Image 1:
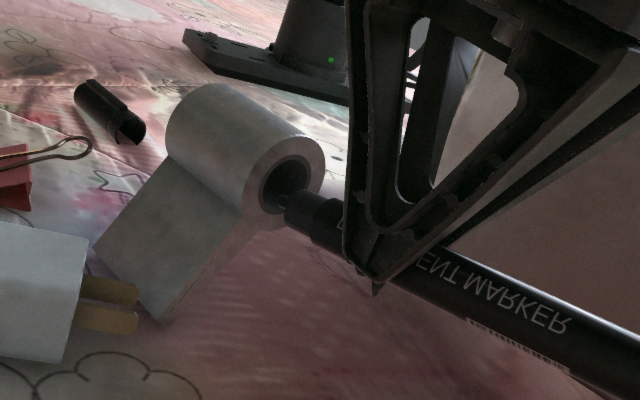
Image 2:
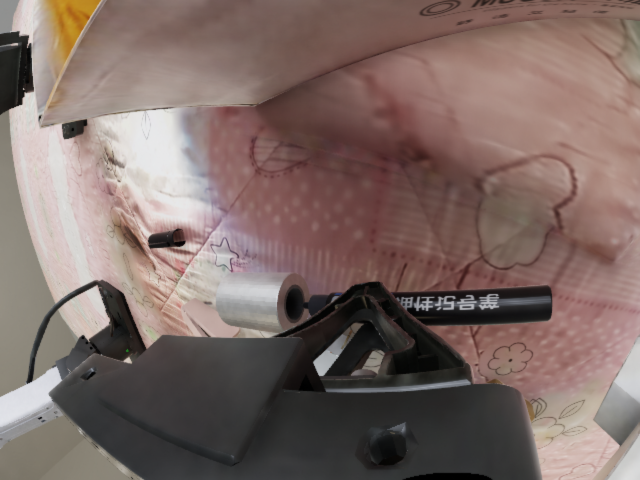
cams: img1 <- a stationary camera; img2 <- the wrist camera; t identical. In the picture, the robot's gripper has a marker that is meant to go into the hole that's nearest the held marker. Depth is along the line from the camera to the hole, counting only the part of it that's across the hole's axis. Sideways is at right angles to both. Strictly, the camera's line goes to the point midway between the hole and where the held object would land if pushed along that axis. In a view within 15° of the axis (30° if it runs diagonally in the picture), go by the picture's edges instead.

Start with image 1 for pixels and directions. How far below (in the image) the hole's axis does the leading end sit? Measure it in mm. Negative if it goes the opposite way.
4.4
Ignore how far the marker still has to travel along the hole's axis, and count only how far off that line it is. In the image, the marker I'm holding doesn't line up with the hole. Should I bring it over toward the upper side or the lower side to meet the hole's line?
upper
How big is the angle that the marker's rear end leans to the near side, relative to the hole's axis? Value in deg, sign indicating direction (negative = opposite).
-2
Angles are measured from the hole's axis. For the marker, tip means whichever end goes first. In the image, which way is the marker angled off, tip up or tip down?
Tip down
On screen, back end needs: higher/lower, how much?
Lower, 9°
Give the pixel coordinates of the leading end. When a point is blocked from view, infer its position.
(278, 199)
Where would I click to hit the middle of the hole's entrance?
(285, 185)
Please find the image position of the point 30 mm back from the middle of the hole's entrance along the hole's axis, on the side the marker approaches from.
(356, 236)
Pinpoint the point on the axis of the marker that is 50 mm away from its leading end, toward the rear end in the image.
(426, 270)
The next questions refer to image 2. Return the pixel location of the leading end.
(303, 305)
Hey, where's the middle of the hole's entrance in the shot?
(295, 303)
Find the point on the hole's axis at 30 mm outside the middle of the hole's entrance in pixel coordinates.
(352, 306)
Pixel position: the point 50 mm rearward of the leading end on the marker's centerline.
(399, 308)
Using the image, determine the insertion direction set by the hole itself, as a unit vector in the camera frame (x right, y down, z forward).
[-0.89, 0.06, 0.45]
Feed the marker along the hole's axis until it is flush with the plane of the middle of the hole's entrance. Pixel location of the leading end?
(299, 305)
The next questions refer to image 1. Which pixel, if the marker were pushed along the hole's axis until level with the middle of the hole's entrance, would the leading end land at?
(274, 195)
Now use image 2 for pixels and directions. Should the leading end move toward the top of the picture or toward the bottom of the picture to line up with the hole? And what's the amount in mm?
up, 0.4 mm
